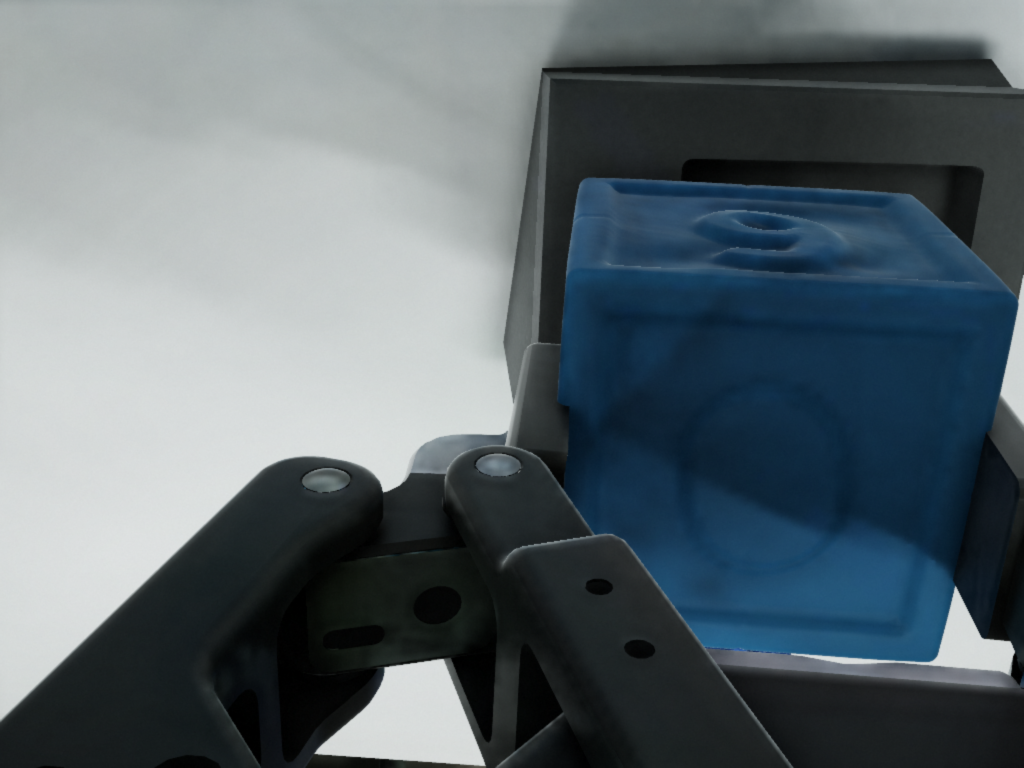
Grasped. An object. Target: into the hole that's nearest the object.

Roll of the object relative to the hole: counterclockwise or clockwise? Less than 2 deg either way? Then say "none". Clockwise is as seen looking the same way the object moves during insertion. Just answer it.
none
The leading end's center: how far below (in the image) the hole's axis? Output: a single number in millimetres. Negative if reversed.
-0.6
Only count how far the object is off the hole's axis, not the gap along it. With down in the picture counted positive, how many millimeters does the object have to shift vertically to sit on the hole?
0.6 mm
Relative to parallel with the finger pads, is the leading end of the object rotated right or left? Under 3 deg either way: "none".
none
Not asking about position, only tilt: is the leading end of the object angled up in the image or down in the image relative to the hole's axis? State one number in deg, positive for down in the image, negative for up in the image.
-3.4
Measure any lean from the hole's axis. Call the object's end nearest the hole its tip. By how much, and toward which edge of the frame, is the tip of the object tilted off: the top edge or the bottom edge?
3.4° toward the top edge
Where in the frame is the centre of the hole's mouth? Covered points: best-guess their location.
(815, 309)
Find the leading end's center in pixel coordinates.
(727, 337)
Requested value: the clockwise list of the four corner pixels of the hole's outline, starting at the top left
(682, 157), (985, 166), (936, 446), (658, 441)
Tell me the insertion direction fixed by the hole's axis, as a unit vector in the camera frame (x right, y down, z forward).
[-0.05, -0.33, 0.94]
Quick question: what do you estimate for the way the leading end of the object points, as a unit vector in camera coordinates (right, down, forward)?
[0.08, -0.39, 0.92]
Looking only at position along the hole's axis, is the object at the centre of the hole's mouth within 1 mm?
no
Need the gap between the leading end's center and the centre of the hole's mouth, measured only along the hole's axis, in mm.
19.2
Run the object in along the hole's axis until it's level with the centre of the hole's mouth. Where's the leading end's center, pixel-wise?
(704, 307)
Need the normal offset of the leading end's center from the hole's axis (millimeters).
21.6
